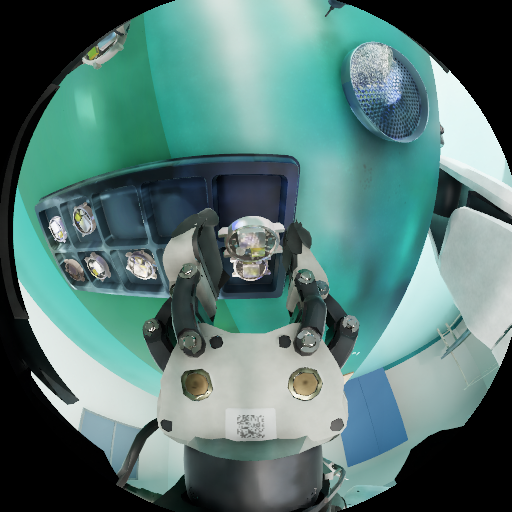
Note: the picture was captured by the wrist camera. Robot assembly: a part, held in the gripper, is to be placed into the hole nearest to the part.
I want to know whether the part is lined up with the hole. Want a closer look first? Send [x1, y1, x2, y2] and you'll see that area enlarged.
[190, 120, 350, 280]
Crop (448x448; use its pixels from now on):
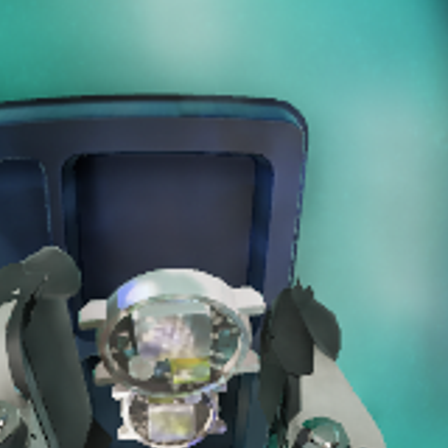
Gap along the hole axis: 36.9 mm
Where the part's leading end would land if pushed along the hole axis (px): (167, 267)
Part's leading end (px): (172, 322)
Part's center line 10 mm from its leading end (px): (174, 351)
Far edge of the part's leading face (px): (177, 370)
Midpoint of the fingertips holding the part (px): (174, 311)

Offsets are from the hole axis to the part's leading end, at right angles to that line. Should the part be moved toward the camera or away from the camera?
toward the camera
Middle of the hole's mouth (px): (167, 253)

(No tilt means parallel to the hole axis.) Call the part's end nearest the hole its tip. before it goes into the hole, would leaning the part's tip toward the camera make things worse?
yes

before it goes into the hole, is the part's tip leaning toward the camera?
yes
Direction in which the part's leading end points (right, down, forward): [-0.07, -0.76, 0.65]
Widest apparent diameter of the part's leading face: 144 px
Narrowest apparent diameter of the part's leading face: 106 px
